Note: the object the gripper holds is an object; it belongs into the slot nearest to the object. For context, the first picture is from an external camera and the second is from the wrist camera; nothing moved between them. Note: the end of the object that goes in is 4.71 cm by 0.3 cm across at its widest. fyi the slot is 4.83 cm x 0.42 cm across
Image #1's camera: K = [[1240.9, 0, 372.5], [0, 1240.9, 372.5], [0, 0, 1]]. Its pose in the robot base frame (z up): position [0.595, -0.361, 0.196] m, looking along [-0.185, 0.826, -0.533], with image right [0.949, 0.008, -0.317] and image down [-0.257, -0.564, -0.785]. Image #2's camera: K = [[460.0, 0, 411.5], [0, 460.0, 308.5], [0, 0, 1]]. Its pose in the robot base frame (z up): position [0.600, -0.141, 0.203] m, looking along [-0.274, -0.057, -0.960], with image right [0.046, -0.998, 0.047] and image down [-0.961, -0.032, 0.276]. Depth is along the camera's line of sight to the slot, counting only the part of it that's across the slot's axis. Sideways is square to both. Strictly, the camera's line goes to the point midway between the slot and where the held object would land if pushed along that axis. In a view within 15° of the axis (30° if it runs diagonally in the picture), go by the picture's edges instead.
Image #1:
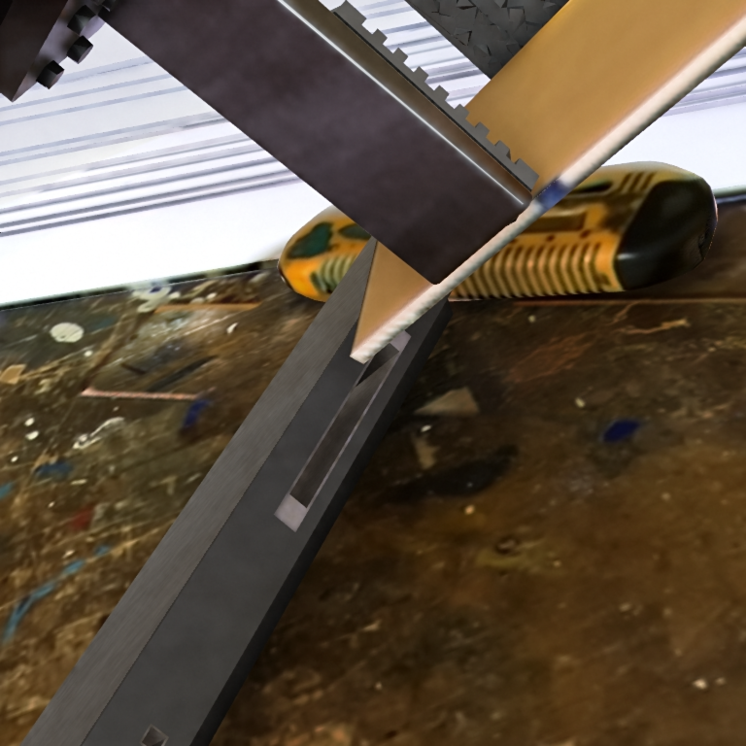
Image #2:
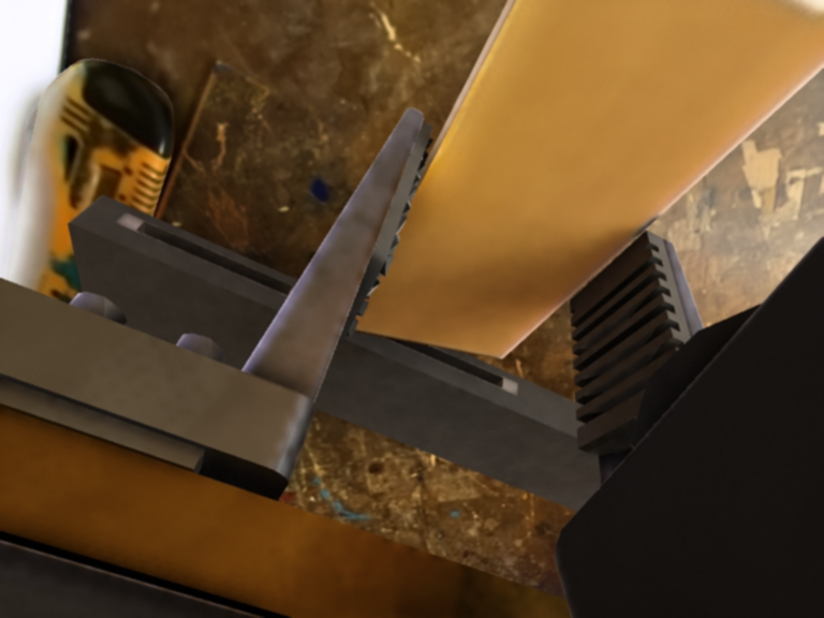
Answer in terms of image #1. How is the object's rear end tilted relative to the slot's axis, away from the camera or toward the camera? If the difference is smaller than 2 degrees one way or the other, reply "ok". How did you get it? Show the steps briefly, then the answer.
Leading end at x=377, y=267
50 mm back along its center line: x=544, y=113
If it were straight, that would be at x=546, y=113
The difference has a component of 1.7 px toward the camera
At about 3.27 px/mm, that's 1.7 / 3.27 = 0.5 mm
Its rear end leans asin(0.5 / 50) = 1° that way, so its leading end points away from the camera
Answer: ok
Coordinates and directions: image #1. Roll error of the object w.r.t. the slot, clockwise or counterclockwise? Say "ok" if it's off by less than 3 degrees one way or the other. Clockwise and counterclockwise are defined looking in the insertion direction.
Counterclockwise
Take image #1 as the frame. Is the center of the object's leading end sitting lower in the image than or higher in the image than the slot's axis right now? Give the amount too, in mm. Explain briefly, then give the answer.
Leading end at x=377, y=267, slot at x=348, y=417
Gap along the axis ≈ 23.8 mm
Pushed straight in, it lands at x=313, y=326
Its miss has a component of 92.6 px up in the image
Scale that way ≈ 4.92 px/mm
Offset = 92.6 / 4.92 = 18.8 mm
Answer: Higher, 18.8 mm
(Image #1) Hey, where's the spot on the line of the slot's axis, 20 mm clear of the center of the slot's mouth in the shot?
x=405, y=373
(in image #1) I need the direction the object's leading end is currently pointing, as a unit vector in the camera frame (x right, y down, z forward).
[-0.54, 0.44, 0.71]
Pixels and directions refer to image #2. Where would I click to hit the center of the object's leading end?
x=427, y=341
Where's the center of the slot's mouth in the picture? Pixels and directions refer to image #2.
x=441, y=356
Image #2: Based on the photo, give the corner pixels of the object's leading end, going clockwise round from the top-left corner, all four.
x=344, y=320, x=499, y=351, x=501, y=360, x=344, y=329
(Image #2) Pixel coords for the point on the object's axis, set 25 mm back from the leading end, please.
x=471, y=286
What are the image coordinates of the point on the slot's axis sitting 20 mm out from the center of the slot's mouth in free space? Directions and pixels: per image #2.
x=469, y=323
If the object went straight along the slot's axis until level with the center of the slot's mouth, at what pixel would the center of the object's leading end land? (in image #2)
x=395, y=381
